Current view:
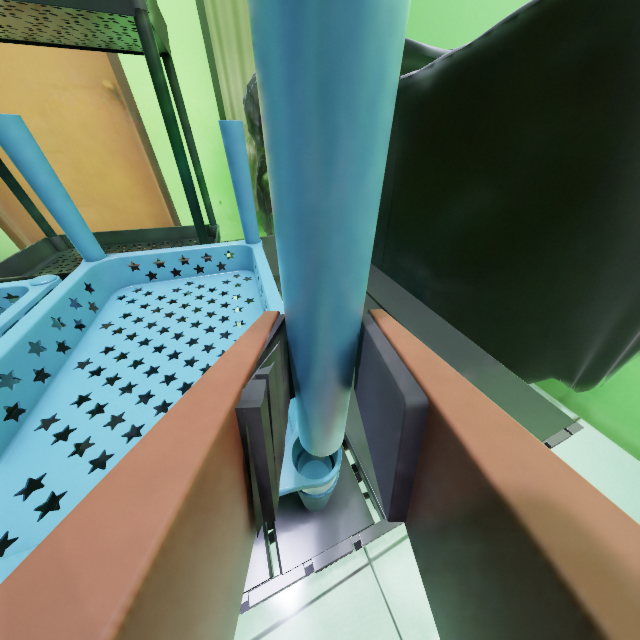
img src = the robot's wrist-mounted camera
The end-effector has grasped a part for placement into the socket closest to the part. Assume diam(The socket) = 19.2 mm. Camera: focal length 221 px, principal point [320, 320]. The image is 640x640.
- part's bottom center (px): [321, 434]
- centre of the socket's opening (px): [314, 451]
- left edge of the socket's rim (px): [291, 451]
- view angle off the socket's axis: 19 deg
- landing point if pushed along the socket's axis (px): [320, 447]
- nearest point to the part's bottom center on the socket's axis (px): [314, 439]

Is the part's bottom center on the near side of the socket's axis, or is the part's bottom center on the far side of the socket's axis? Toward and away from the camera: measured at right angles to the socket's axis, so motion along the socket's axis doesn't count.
far side

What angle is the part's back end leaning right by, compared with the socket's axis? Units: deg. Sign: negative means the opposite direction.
0

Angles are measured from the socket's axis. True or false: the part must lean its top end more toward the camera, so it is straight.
True

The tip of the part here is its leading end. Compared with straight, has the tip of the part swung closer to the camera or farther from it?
closer
